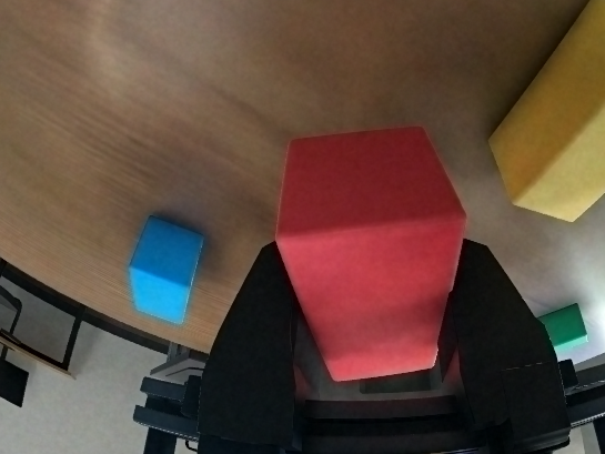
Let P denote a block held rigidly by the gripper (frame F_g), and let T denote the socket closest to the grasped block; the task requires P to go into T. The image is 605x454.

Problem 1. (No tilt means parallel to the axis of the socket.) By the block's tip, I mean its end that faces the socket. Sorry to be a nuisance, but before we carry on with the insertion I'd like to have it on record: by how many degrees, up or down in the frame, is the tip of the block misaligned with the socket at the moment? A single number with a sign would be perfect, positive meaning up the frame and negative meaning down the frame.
-8°
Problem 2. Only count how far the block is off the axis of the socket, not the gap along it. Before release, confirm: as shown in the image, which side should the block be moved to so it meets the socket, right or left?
Right
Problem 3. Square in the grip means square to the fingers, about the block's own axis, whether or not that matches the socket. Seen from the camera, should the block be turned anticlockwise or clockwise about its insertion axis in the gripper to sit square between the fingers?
Clockwise
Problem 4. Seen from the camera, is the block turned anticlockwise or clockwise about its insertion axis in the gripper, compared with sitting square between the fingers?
Anticlockwise
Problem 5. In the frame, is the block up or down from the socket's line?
It's down from the line in the frame.
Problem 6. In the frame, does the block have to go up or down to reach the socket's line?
It has to go up in the frame.
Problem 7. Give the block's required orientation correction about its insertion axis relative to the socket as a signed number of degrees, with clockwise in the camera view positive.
6°
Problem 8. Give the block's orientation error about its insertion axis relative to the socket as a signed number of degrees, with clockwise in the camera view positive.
-6°
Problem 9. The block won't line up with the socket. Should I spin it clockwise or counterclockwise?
Spin it 6° clockwise.
